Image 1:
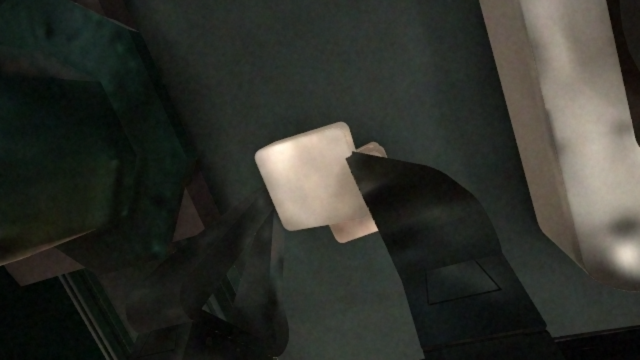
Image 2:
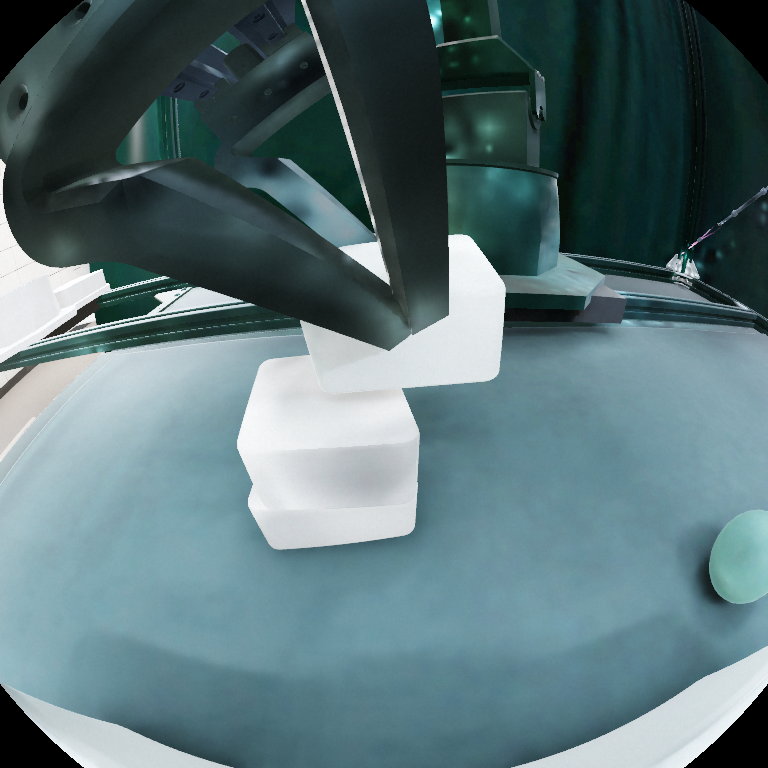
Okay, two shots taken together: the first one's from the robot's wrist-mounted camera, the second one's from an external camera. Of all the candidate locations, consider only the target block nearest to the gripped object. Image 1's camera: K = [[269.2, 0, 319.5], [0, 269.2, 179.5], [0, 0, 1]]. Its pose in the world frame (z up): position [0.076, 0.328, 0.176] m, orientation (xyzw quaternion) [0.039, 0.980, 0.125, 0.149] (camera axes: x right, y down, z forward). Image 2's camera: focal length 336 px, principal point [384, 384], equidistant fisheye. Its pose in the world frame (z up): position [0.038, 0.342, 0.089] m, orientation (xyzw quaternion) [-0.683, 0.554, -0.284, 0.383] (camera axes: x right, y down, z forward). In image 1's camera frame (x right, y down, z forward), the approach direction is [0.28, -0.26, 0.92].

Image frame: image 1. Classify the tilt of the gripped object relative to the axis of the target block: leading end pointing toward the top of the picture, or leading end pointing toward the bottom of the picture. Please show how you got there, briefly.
Leading end at [319, 171]
20 mm back along its center line: [311, 184]
If it were straight, that would be at [306, 181]
The difference has a component of 2.1 px toward the bottom of the picture
At about 2.26 px/mm, that's 2.1 / 2.26 = 0.9 mm
Its rear end leans asin(0.9 / 20) = 3° that way, so its leading end points toward the top of the picture
=> up
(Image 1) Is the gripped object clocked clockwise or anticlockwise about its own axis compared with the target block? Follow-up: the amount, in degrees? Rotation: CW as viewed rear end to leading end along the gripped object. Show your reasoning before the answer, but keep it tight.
Across its leading end, its midline runs from [305, 131] to [332, 208]
Matched to the target block, that would run from [298, 134] to [338, 205]
So it's rolled about 11° clockwise
=> 11 deg clockwise
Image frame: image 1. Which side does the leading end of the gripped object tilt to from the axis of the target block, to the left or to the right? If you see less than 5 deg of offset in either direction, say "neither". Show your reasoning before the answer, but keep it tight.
Leading end at [319, 171]
20 mm back along its center line: [311, 184]
If it were straight, that would be at [306, 181]
The difference has a component of 5.7 px to the right
At about 2.24 px/mm, that's 5.7 / 2.24 = 2.5 mm
Its rear end leans asin(2.5 / 20) = 7° that way, so its leading end points to the left
=> left
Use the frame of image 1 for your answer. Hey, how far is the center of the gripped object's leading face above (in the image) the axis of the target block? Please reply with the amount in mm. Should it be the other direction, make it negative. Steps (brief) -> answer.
Leading end at [319, 171], target block at [356, 200]
Gap along the axis ≈ 7.2 mm
Pushed straight on, it lands at [323, 168]
Its miss has a component of 29.9 px toward the top of the picture
Scale that way ≈ 1.85 px/mm
Offset = 29.9 / 1.85 = 16.2 mm
=> +16.2
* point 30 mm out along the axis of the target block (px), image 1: [345, 224]
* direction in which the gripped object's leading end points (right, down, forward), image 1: [0.16, -0.31, 0.94]
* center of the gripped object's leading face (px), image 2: [407, 339]
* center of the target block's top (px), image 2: [323, 389]
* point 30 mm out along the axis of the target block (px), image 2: [306, 268]
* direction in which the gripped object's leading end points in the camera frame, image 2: [0.12, 0.77, 0.63]
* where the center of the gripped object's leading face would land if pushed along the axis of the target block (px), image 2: [407, 363]
